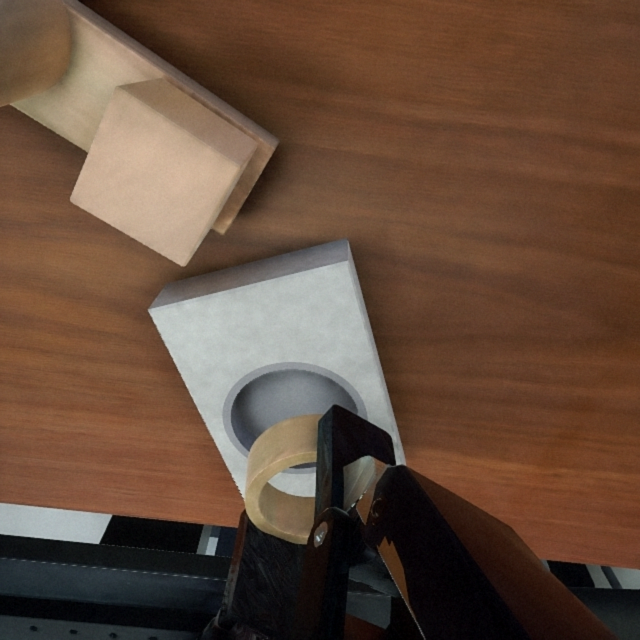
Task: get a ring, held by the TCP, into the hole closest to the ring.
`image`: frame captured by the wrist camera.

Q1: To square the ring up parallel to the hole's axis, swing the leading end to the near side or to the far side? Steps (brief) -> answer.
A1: If it were straight, the ring would be seen about 45° from end-on
It's seen about 48° from end-on
Its rear end leans 48 - 45 = 3° to the far side, so its leading end points to the near side
So: far side
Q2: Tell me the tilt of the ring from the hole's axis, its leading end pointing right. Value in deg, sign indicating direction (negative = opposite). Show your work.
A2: Leading end at (312, 461)
10 mm back along its center line: (314, 487)
If it were straight, that would be at (311, 486)
The difference has a component of 3.6 px right
At about 3.38 px/mm, that's 3.6 / 3.38 = 1.1 mm
Its rear end leans asin(1.1 / 10) = 6° that way, so its leading end points left
So: -6
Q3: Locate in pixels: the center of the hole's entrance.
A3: (294, 422)
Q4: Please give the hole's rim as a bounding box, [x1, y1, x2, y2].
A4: [231, 369, 359, 468]
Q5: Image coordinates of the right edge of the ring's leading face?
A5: (376, 461)
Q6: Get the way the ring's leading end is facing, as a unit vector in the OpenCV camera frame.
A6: [-0.07, -0.52, 0.85]
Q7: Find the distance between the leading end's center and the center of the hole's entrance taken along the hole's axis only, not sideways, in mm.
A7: 18.6
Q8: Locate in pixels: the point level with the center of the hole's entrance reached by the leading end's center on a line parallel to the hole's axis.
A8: (315, 421)
